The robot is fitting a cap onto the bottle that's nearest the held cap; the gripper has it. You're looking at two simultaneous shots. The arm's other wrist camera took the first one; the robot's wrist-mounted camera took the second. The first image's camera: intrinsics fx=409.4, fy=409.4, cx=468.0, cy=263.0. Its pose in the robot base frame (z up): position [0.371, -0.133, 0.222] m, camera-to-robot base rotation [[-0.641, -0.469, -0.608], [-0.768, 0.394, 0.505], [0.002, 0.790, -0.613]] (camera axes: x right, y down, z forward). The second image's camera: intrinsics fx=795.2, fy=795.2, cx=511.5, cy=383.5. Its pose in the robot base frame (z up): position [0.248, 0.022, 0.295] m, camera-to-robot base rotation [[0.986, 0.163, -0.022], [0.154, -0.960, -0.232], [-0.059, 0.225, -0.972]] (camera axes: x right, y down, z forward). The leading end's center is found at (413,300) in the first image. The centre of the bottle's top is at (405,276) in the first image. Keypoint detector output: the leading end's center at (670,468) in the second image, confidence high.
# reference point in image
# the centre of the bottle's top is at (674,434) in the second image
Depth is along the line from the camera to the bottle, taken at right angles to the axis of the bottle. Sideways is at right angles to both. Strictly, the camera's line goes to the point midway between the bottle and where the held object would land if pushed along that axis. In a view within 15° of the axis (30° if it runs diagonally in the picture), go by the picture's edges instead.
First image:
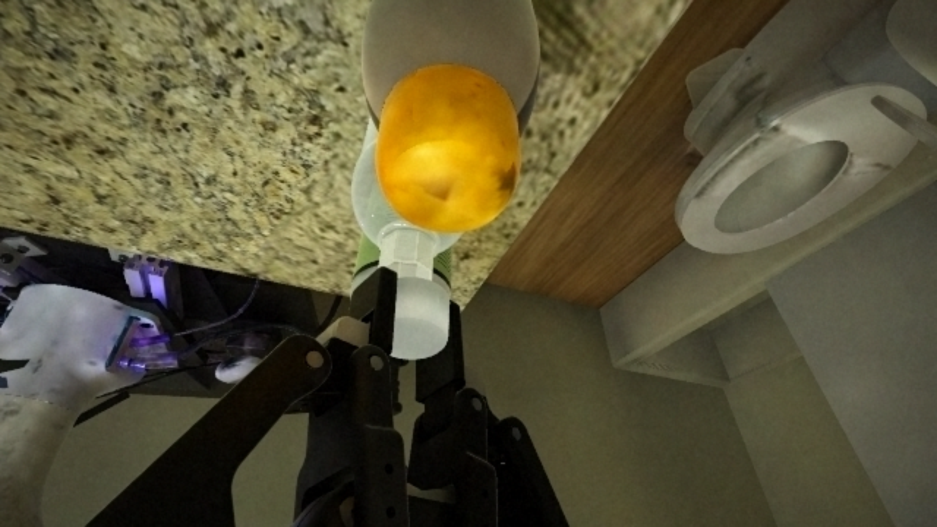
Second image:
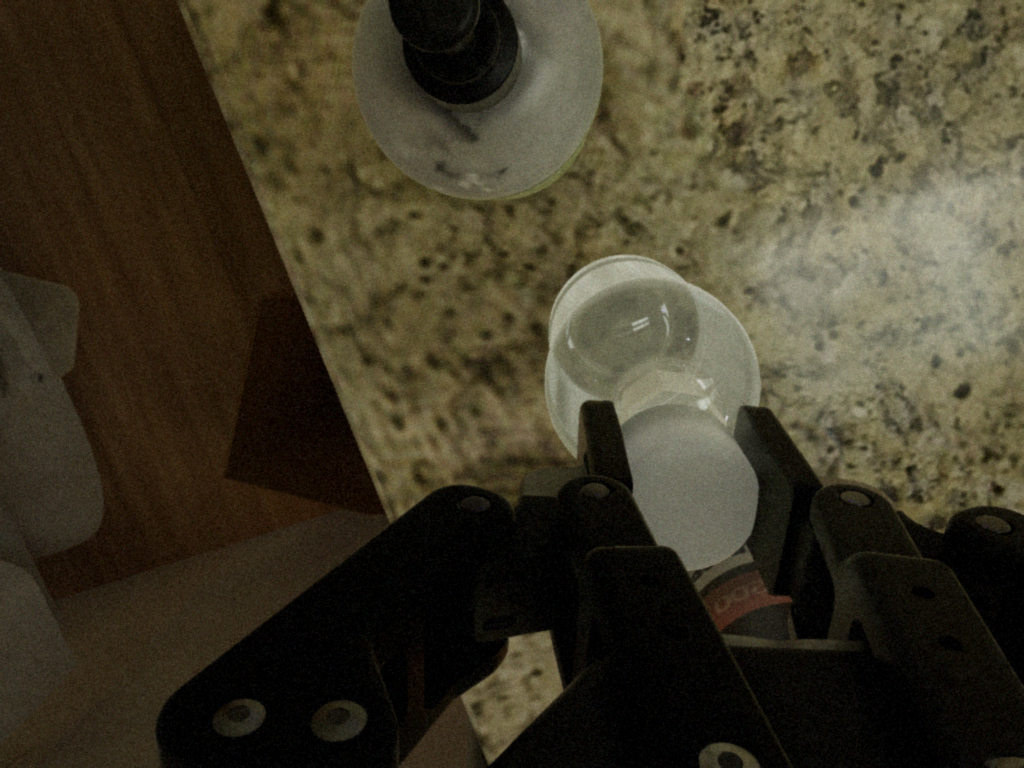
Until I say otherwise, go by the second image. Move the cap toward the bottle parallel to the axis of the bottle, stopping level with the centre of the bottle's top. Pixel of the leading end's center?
(662,450)
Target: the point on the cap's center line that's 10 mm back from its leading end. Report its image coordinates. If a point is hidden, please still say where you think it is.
(679,488)
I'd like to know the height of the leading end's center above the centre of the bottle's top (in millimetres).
12.6
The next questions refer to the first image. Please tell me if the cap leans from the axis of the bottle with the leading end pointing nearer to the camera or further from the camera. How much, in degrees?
5° further
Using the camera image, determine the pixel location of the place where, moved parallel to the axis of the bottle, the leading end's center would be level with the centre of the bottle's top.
(415,274)
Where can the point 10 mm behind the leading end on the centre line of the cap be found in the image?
(411,321)
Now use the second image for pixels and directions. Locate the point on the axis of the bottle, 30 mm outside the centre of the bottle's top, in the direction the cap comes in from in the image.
(696,480)
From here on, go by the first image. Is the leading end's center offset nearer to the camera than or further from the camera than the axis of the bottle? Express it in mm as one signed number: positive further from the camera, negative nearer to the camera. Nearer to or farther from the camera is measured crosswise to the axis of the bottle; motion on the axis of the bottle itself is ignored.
-1.9
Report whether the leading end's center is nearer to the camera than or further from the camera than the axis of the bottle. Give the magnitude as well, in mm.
1.9 mm nearer
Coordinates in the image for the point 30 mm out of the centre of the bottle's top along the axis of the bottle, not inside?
(398,341)
